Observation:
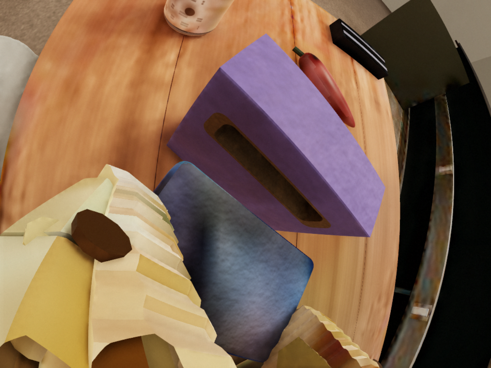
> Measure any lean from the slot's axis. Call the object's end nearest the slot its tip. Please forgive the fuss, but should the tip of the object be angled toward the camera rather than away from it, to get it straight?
Yes
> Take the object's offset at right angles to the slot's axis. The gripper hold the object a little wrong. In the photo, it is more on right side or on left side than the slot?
Right side
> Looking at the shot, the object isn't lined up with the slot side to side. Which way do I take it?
Left
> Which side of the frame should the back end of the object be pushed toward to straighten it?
Left
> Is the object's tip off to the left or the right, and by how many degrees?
The left, 5°
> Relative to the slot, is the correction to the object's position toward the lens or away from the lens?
Away from the lens
